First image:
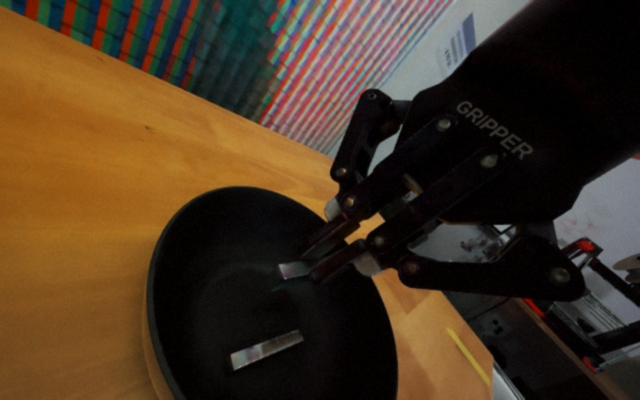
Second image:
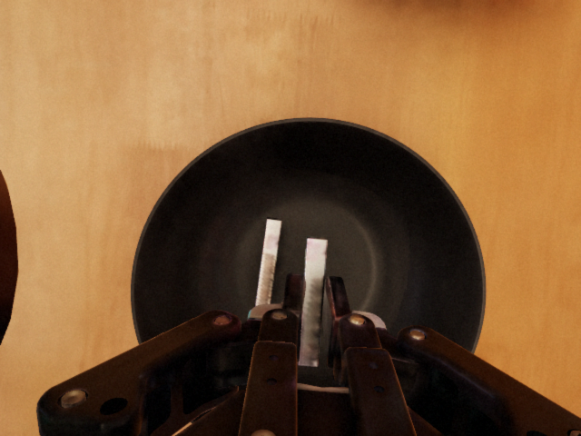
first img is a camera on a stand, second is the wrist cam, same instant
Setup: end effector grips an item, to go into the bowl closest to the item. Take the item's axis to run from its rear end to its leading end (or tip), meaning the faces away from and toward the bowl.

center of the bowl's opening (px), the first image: (304, 277)
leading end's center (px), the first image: (304, 275)
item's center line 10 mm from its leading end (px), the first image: (313, 267)
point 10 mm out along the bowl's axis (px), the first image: (313, 269)
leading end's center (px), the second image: (311, 296)
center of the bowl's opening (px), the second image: (309, 298)
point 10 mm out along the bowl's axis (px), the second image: (311, 304)
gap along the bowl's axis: 2.5 mm
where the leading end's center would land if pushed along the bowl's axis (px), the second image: (311, 295)
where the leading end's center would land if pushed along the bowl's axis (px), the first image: (302, 277)
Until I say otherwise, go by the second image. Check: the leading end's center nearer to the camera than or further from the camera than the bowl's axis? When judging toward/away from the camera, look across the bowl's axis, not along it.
nearer
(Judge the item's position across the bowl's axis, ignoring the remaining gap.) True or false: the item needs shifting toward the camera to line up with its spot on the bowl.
False
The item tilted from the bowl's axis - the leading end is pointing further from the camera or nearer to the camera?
further
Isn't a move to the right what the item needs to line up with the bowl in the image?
No
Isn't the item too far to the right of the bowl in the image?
Yes
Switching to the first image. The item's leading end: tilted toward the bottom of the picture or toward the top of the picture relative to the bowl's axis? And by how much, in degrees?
0.6° up
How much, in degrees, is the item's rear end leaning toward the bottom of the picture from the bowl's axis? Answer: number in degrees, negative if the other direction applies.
0.6
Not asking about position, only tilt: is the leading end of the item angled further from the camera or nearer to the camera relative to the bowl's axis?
further
